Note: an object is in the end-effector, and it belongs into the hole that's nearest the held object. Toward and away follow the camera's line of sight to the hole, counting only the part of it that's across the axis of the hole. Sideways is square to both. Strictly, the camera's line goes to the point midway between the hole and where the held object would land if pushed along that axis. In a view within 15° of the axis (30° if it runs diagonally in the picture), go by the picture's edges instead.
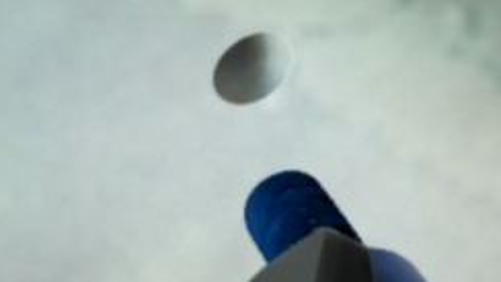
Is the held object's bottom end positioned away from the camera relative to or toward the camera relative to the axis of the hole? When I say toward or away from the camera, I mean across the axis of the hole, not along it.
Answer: toward

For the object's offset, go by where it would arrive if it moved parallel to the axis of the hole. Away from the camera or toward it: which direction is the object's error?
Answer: Toward the camera.

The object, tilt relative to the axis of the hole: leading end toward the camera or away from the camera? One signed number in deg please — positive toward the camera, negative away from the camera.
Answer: -20

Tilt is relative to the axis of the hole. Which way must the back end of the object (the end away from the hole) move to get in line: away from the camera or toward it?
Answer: Away from the camera
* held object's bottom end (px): [283, 207]
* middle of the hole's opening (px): [253, 69]
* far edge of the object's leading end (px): [304, 237]
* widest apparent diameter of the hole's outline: 85 px
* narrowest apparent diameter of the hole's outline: 61 px
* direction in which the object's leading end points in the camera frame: [-0.27, -0.44, 0.86]
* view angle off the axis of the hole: 44°
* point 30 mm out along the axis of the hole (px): [384, 260]
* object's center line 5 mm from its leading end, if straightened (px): [305, 242]
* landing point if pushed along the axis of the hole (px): [202, 80]
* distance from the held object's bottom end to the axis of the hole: 6 mm
